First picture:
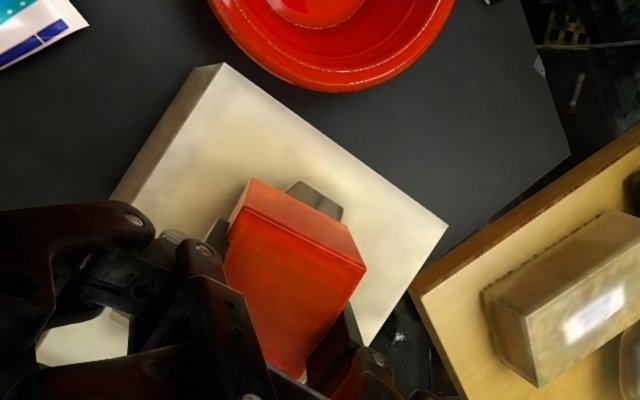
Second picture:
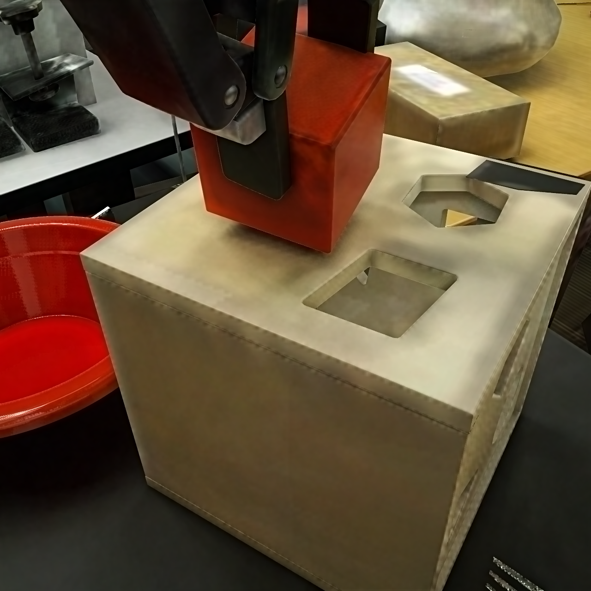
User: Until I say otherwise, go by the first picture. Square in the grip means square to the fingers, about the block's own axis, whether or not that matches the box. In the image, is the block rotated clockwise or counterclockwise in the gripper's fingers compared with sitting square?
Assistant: counterclockwise

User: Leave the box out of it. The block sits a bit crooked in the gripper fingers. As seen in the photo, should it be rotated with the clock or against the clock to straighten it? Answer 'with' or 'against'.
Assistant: with

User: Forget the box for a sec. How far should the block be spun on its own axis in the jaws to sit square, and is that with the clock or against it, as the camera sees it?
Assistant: 6.7 degrees with the clock

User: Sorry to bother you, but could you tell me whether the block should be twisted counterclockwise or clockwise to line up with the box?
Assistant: Clockwise

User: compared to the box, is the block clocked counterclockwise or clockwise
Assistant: counterclockwise

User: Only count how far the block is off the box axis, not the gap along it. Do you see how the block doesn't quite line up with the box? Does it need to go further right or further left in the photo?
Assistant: It needs to go further left.

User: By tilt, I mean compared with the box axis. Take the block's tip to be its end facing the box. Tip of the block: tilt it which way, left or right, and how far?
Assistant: 15.0° to the left

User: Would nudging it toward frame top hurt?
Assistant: Yes
